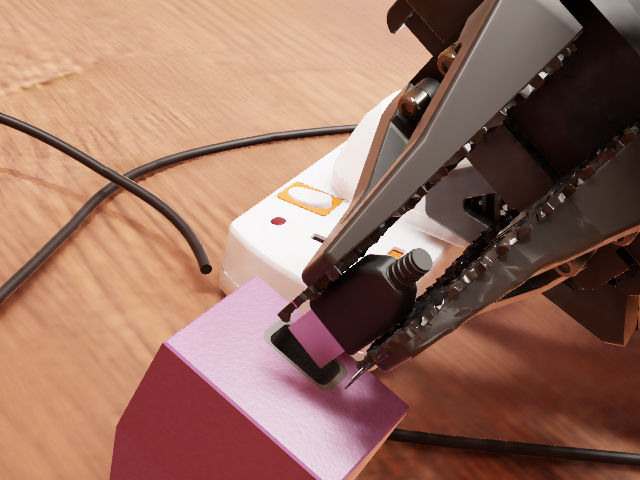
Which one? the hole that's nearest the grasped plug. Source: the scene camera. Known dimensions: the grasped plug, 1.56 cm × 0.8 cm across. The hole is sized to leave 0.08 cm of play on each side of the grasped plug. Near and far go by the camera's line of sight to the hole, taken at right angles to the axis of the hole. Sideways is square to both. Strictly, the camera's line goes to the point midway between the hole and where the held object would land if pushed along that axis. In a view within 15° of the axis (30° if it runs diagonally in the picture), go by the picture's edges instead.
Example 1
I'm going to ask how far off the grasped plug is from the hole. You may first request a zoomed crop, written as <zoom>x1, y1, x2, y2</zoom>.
<zoom>160, 140, 490, 470</zoom>
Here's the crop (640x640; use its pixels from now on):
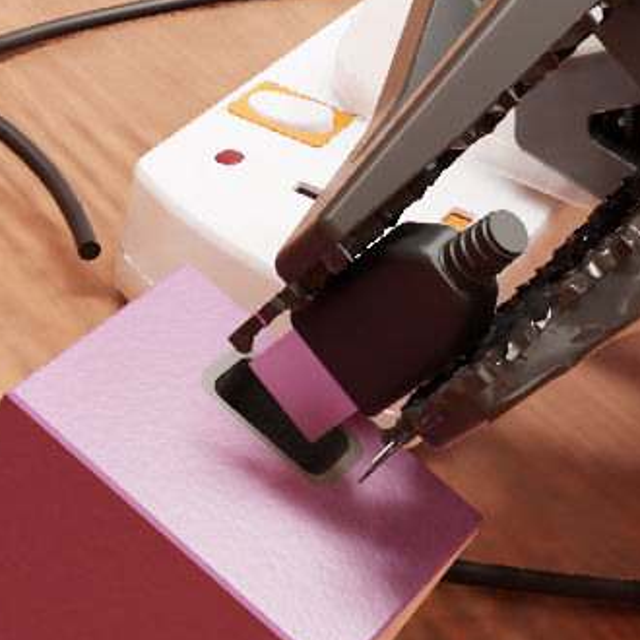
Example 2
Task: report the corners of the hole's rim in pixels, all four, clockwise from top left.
(206, 386), (249, 351), (356, 443), (316, 481)
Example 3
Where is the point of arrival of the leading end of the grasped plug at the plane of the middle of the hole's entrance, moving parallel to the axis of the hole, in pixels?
(273, 419)
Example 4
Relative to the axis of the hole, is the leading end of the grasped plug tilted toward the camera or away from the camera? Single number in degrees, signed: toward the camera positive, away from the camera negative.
-9
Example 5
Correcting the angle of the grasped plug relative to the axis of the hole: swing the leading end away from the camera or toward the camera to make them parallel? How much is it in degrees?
toward, 9°
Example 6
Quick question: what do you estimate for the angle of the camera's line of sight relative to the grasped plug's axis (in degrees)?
42°
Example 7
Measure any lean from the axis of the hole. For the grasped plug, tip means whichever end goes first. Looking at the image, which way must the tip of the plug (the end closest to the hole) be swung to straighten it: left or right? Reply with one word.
right
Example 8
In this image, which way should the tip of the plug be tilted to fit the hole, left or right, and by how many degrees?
Right, 13 degrees
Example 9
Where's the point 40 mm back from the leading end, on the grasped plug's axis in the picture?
(490, 244)
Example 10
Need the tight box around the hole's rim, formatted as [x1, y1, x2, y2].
[206, 351, 356, 481]
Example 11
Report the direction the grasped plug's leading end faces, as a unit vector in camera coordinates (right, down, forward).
[-0.54, 0.46, 0.71]
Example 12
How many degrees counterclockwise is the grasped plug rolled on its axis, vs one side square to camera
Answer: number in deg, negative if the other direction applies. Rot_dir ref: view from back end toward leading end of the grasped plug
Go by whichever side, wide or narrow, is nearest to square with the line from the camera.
2
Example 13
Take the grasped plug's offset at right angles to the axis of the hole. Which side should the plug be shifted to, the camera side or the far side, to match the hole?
The far side, 1 mm.
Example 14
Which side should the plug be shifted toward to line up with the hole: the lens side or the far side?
the far side
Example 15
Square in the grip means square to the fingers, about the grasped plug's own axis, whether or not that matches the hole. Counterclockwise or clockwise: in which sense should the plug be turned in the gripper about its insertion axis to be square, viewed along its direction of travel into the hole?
Counterclockwise
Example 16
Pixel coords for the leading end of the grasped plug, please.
(290, 394)
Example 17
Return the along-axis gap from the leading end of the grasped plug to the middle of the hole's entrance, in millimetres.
5 mm
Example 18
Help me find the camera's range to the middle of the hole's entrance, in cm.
28.2 cm
